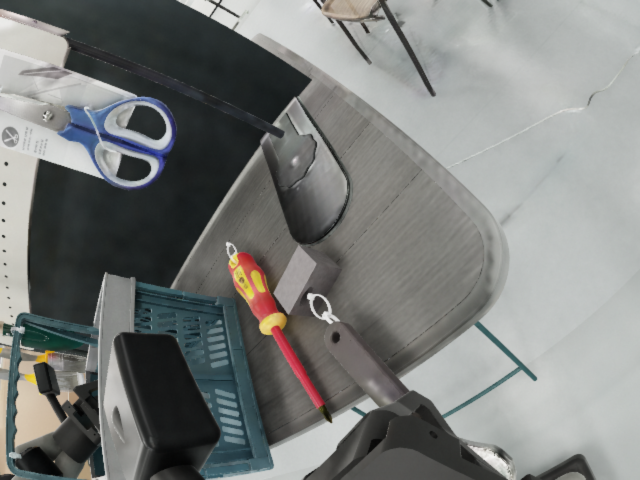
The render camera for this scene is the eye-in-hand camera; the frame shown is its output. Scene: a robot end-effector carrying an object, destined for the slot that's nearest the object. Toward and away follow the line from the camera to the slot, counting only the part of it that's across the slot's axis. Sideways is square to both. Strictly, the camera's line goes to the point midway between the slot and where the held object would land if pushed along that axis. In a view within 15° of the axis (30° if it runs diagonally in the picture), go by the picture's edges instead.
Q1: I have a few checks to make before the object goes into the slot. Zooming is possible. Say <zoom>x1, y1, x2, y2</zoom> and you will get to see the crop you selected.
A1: <zoom>270, 250, 370, 350</zoom>
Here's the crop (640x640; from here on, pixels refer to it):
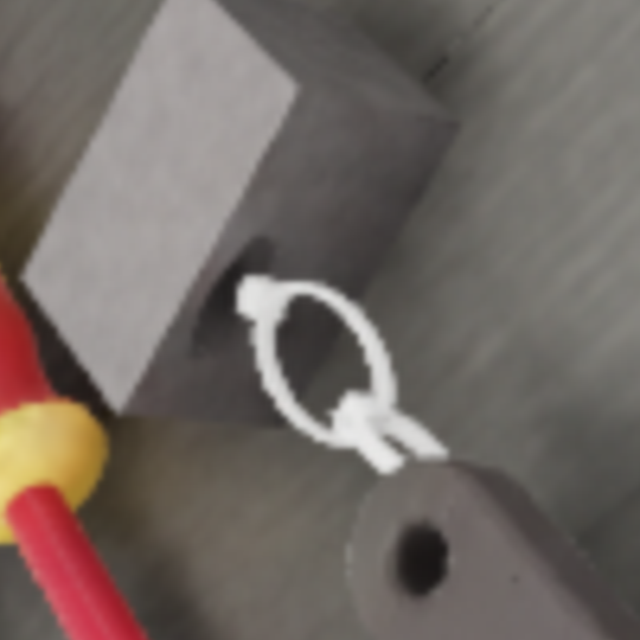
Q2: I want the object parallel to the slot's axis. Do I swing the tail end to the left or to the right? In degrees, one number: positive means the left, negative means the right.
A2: 1
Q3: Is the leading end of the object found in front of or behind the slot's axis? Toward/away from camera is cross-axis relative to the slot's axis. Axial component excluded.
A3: In front
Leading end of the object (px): (249, 281)
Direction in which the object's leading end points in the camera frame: [-0.51, -0.44, 0.74]
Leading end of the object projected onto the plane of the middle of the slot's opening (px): (243, 275)
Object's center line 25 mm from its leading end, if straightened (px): (359, 411)
